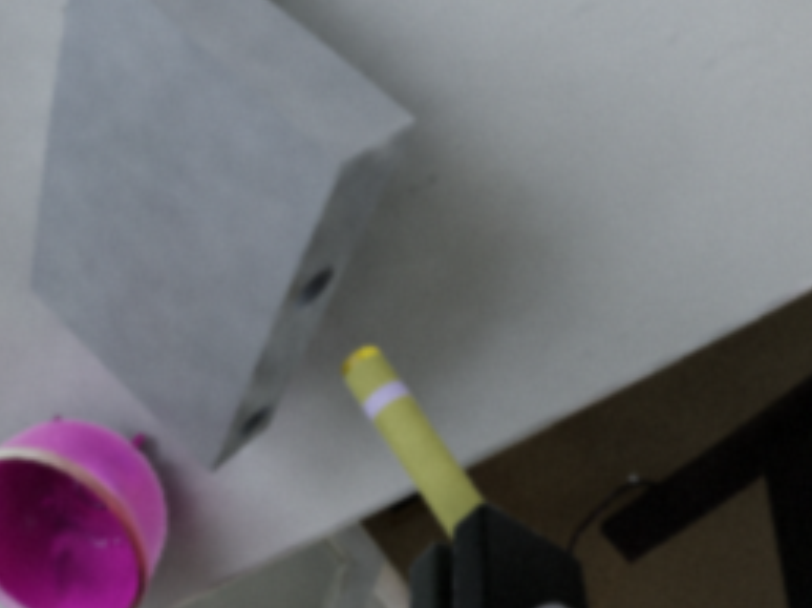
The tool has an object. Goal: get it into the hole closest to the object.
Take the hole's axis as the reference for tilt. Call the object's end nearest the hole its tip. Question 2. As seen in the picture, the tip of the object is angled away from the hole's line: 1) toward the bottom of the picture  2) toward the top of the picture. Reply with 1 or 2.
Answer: 2
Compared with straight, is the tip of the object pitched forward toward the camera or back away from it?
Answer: The tip is pitched back away from the camera.
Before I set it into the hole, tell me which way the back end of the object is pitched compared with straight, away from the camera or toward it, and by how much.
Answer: Toward the camera by 12°
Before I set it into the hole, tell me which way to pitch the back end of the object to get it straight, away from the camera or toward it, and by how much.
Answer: Away from the camera by 12°
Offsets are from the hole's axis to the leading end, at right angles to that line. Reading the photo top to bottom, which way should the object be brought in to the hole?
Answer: Toward the top
